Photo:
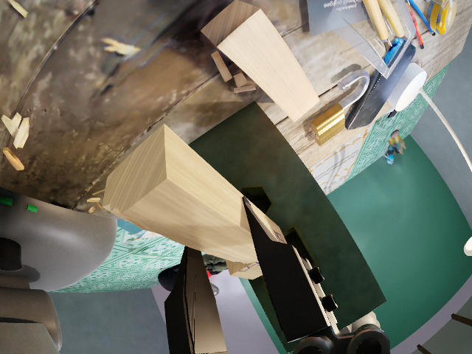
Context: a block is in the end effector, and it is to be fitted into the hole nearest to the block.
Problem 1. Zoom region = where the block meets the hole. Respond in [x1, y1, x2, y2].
[120, 94, 380, 354]
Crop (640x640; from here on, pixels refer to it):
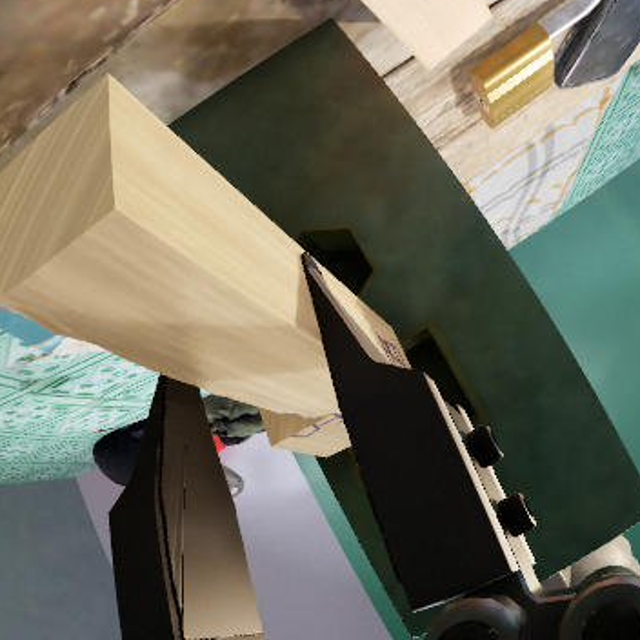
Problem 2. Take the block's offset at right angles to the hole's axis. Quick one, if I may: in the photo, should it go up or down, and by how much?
Down, 4.0 mm
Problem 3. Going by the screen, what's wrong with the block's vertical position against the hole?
It's high
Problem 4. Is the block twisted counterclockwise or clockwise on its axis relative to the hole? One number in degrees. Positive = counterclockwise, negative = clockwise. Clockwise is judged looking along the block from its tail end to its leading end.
-1
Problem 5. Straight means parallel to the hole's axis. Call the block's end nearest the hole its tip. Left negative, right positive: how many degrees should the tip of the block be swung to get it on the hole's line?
-10°
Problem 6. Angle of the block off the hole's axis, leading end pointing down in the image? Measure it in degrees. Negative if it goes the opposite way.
12
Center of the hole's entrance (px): (396, 405)
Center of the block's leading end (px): (360, 393)
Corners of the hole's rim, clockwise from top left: (316, 389), (427, 327), (479, 419), (363, 480)
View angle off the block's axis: 25°
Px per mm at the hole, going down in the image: 3.6
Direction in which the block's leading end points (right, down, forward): [0.50, 0.49, 0.72]
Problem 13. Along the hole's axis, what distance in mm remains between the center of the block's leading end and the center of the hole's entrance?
Hard to tell from nearly end-on: about 3 to 18 mm. A side view would help.
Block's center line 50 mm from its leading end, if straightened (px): (297, 399)
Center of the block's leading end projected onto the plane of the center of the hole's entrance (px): (364, 392)
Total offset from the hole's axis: 9.4 mm
